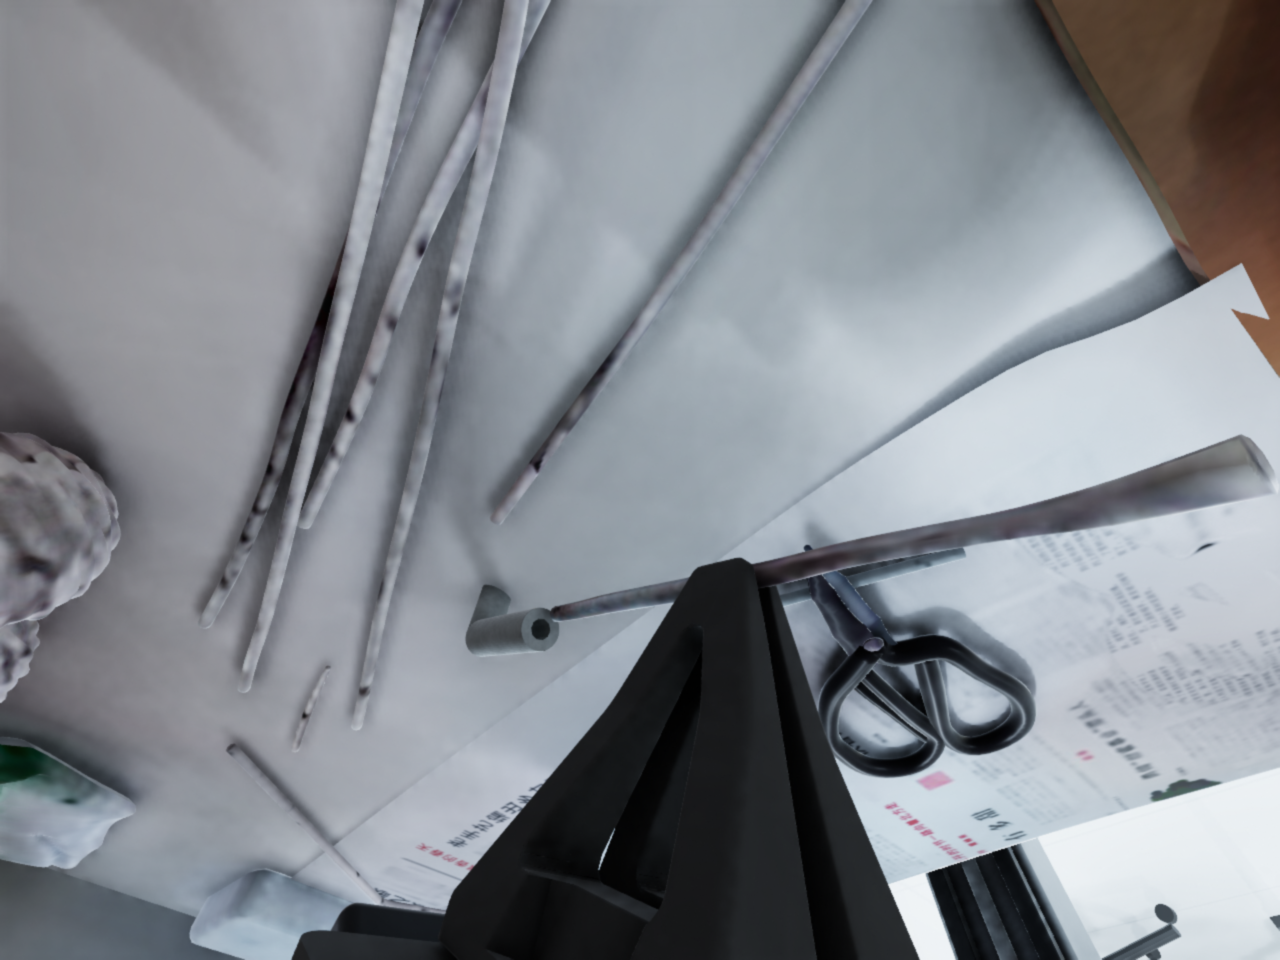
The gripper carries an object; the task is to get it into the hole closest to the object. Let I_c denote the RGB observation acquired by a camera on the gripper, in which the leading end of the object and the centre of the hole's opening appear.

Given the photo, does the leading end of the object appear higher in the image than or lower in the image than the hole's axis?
higher
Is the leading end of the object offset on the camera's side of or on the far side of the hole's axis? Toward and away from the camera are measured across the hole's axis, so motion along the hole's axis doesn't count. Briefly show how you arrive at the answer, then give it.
Leading end at [556, 614], hole at [540, 629]
Gap along the axis ≈ 1.6 mm
Pushed straight in, it lands at [553, 614]
Its miss has a component of 14.9 px away from the camera
Scale that way ≈ 2.94 px/mm
Offset = 14.9 / 2.94 = 5.1 mm
Final answer: far side
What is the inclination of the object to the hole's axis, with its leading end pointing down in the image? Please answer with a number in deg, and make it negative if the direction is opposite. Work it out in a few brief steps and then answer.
Leading end at [556, 614]
50 mm back along its center line: [656, 593]
If it were straight, that would be at [658, 595]
The difference has a component of 2.3 px up in the image
At about 4.25 px/mm, that's 2.3 / 4.25 = 0.5 mm
Its tail end leans asin(0.5 / 50) = 1° that way, so its leading end points down in the image
Final answer: +1
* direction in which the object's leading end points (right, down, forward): [-0.59, 0.28, 0.76]
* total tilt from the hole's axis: 1°
